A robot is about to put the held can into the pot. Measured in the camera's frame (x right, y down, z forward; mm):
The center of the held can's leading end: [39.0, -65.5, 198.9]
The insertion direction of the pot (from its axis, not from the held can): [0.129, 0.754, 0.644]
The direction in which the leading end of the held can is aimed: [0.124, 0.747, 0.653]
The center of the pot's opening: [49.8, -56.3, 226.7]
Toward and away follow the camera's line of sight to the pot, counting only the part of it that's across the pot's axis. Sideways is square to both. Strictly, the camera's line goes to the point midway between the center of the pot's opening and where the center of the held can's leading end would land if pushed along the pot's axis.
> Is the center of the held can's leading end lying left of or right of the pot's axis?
Left
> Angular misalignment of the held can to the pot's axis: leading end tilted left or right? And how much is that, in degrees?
0°
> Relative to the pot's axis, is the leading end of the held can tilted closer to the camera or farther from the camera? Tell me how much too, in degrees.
Farther, 1°
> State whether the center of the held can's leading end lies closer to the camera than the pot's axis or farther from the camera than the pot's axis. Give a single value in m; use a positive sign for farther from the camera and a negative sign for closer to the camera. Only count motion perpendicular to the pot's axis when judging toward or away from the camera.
-0.016
